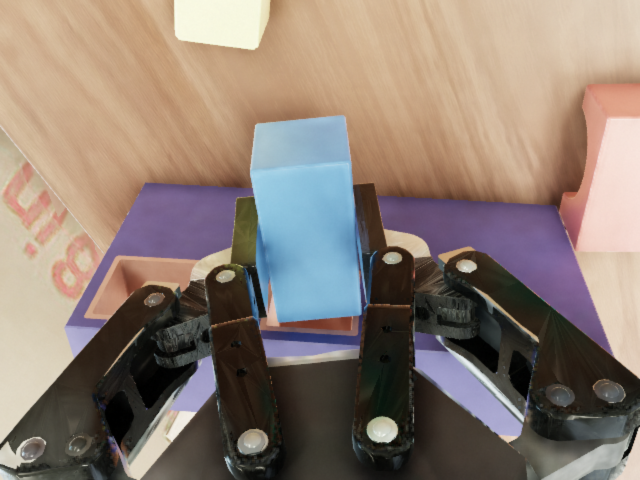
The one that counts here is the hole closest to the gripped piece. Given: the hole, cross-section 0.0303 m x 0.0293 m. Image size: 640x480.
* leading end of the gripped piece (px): (318, 290)
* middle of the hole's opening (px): (312, 298)
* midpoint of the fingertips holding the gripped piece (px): (309, 212)
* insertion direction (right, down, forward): [-0.01, 0.79, 0.61]
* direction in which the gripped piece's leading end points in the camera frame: [0.09, 0.79, 0.61]
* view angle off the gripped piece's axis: 48°
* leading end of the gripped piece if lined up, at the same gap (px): (312, 291)
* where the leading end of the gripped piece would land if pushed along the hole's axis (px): (318, 298)

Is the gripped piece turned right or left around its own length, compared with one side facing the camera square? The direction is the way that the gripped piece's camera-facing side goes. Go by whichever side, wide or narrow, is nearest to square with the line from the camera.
left

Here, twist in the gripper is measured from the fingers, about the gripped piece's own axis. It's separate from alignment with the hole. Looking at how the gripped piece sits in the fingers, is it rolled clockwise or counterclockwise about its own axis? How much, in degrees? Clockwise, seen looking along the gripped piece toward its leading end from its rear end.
1° clockwise

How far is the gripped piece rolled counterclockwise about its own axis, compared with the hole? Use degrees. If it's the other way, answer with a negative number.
6

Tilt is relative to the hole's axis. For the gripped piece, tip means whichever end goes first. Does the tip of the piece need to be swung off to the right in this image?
No.

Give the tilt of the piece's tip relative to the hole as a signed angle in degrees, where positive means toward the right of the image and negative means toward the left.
+6°
